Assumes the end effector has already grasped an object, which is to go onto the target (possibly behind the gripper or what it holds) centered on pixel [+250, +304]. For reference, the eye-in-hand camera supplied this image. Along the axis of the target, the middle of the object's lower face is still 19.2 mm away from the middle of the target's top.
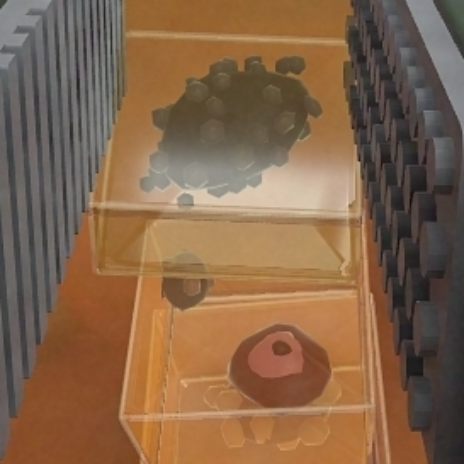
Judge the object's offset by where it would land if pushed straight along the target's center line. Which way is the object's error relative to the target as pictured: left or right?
Right
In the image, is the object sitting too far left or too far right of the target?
Right
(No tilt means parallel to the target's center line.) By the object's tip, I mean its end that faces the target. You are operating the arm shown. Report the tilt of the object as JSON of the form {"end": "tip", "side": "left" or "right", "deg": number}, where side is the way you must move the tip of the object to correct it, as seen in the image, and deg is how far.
{"end": "tip", "side": "right", "deg": 4}
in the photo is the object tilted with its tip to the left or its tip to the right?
left
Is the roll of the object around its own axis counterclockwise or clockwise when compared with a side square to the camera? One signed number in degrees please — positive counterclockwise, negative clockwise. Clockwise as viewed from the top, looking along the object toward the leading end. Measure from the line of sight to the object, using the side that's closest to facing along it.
-4
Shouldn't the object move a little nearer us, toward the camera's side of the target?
Yes
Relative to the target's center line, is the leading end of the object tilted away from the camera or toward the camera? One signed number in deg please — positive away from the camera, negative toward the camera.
21
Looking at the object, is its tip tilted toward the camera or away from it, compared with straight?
away
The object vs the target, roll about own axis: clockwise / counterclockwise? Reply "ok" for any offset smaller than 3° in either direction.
ok
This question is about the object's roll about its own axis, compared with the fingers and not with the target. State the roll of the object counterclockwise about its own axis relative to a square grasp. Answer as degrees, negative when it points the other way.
-1
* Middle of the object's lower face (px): (233, 152)
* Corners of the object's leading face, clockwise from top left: (119, 33), (360, 42), (360, 286), (91, 275)
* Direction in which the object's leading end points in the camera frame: [-0.02, 0.46, 0.89]
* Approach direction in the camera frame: [0.11, 0.73, 0.67]
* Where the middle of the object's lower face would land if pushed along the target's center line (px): (252, 263)
